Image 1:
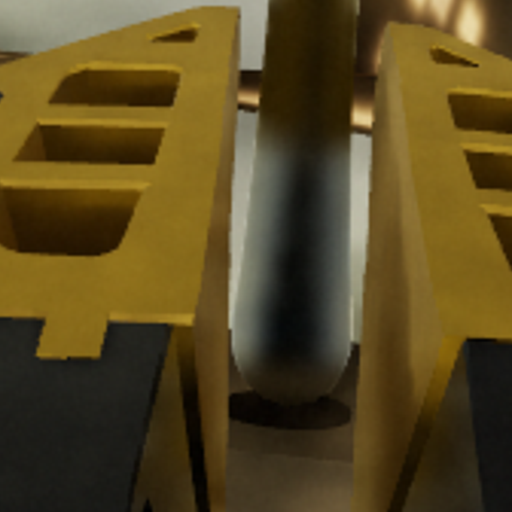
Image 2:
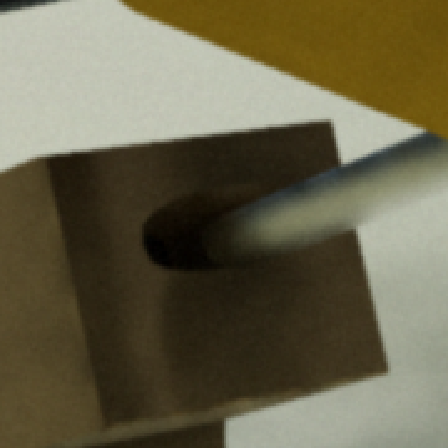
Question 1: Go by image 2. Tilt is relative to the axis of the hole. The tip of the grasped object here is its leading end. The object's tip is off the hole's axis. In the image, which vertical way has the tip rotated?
Down

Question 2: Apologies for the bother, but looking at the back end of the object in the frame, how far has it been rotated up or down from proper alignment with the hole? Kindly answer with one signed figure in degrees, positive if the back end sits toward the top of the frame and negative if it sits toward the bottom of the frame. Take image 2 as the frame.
+2°

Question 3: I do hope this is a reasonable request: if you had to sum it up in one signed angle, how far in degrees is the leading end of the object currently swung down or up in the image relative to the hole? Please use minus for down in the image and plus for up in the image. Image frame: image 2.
-2°

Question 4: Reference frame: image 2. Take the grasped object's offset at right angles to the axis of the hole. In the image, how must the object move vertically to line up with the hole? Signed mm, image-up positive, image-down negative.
+1.8 mm

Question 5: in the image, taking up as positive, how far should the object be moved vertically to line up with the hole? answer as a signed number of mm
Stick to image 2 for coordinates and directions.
+1.8 mm

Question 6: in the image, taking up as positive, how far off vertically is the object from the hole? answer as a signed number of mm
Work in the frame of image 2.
-1.8 mm
